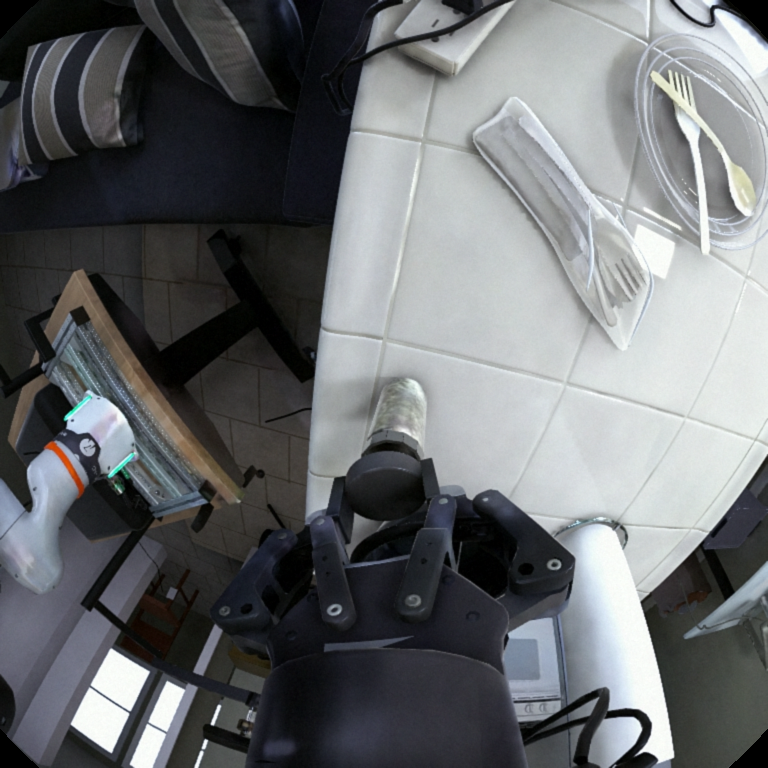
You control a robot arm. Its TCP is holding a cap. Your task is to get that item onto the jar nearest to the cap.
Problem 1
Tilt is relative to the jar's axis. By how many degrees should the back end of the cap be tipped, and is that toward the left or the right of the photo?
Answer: 12°, toward the left.

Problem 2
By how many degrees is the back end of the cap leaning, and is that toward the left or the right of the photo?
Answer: 12°, toward the right.

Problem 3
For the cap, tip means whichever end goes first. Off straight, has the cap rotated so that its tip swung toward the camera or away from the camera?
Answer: Toward the camera

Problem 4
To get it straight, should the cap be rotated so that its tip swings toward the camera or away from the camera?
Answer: Away from the camera

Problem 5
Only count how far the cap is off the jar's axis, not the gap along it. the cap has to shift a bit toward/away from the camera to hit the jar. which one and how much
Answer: away, 7 mm

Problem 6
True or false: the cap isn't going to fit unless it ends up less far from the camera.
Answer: False
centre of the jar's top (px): (391, 465)
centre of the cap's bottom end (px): (385, 480)
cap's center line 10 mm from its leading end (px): (386, 493)
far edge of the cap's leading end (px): (380, 505)
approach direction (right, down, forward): [0.14, -0.46, 0.88]
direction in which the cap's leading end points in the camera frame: [-0.06, -0.52, 0.85]
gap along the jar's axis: 21 mm
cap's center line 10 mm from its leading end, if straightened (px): (383, 492)
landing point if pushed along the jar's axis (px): (390, 456)
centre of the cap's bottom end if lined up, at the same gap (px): (386, 488)
